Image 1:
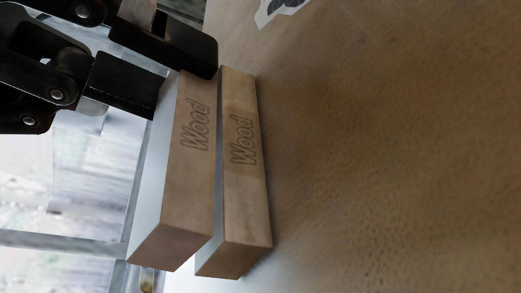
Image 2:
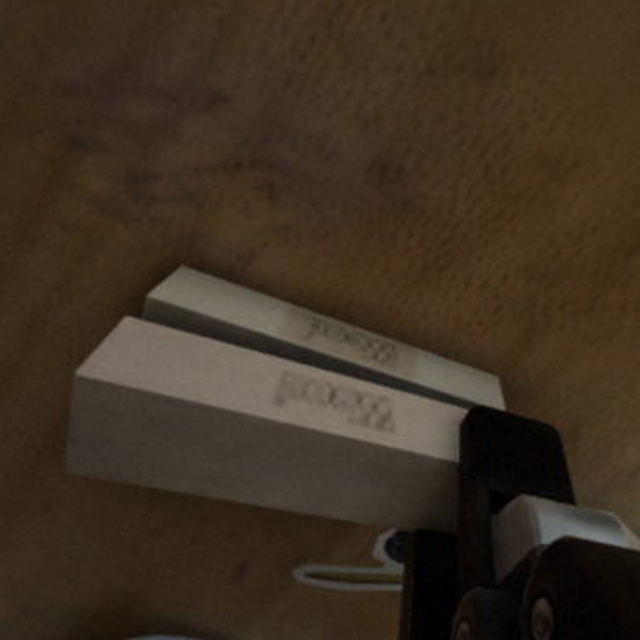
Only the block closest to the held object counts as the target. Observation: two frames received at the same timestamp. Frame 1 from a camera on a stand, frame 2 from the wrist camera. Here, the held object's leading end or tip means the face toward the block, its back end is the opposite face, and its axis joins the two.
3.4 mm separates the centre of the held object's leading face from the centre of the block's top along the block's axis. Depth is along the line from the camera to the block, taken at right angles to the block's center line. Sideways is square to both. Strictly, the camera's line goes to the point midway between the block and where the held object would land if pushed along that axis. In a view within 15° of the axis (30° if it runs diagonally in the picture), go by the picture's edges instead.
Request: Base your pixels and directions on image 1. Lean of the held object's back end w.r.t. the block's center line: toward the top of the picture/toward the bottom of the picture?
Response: Up
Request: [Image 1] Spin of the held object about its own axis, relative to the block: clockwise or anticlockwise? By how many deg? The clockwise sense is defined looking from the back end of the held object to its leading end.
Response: Anticlockwise, 1 degree
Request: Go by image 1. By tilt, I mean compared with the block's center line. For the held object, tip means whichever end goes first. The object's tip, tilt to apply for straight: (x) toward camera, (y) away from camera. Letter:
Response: x
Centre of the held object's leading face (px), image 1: [199, 154]
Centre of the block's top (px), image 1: [209, 156]
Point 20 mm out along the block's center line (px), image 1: [150, 143]
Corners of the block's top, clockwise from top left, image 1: [221, 62], [225, 241], [193, 278], [199, 106]
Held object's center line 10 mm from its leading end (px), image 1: [172, 144]
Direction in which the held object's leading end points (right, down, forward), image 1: [0.83, 0.34, 0.45]
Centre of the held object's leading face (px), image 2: [327, 415]
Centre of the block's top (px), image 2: [328, 405]
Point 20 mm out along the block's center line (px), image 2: [307, 475]
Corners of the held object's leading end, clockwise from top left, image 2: [125, 314], [512, 420], [467, 485], [111, 408]
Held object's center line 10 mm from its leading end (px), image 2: [317, 454]
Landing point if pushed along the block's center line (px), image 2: [330, 404]
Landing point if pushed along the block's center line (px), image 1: [208, 156]
